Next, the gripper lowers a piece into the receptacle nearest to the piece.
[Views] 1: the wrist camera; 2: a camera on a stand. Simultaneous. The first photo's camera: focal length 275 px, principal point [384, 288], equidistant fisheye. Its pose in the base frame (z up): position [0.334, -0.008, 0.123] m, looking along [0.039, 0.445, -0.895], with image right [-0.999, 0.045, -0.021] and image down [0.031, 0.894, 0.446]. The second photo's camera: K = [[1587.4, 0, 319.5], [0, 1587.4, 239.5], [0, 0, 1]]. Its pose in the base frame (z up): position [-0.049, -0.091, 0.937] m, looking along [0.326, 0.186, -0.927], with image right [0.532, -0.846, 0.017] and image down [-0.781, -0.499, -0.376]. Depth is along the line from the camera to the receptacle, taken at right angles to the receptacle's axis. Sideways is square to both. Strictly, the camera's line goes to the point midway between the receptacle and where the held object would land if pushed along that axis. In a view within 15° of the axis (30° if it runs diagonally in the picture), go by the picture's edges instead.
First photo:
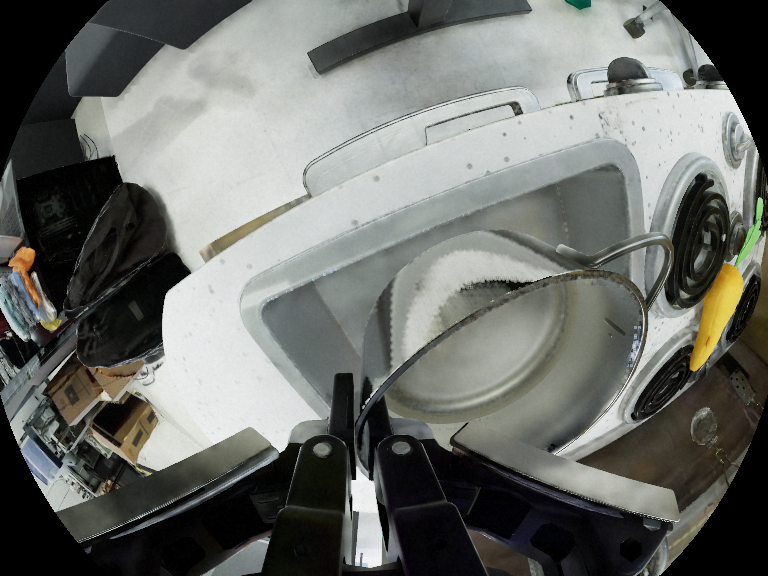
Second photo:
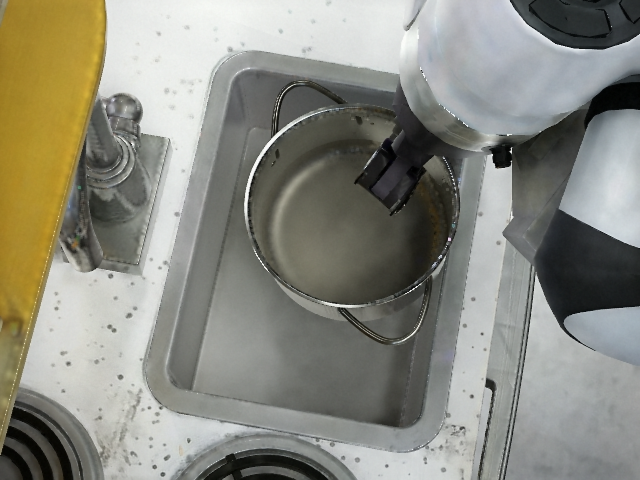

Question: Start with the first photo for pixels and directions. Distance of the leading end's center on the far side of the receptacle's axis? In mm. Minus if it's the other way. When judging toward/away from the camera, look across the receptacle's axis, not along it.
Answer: -20.1
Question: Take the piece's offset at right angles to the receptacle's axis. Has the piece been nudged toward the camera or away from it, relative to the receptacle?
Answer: Toward it
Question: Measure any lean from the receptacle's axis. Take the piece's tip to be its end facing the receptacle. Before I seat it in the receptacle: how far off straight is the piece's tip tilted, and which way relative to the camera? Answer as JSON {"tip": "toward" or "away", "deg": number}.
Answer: {"tip": "toward", "deg": 4}
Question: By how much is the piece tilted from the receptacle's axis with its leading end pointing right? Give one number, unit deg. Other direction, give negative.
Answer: -5
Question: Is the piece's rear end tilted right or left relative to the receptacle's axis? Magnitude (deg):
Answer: Right, 5°
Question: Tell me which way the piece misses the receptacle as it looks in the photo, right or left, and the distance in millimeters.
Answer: Left, 3.3 millimeters
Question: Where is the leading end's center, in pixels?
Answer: [472, 333]
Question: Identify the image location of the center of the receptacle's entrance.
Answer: [485, 348]
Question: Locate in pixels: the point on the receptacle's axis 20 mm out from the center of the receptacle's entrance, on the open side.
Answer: [494, 371]
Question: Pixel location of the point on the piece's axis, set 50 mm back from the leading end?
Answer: [512, 405]
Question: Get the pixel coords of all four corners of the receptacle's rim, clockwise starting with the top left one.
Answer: [251, 308], [621, 159], [621, 360], [372, 452]
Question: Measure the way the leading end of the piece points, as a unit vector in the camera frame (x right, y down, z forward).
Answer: [-0.10, -0.46, 0.88]
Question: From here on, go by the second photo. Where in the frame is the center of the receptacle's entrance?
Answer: [323, 239]
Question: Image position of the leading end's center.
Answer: [355, 234]
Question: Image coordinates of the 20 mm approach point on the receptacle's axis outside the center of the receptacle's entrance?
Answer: [324, 227]
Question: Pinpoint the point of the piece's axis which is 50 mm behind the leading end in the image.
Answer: [352, 209]
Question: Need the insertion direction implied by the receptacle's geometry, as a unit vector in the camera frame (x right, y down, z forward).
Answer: [-0.02, 0.38, 0.93]
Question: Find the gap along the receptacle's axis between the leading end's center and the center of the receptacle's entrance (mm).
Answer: 6.6 mm
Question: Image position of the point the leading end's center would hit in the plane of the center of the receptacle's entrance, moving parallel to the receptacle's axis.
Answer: [355, 238]
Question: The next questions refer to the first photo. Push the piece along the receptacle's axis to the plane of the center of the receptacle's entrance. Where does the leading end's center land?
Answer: [469, 326]
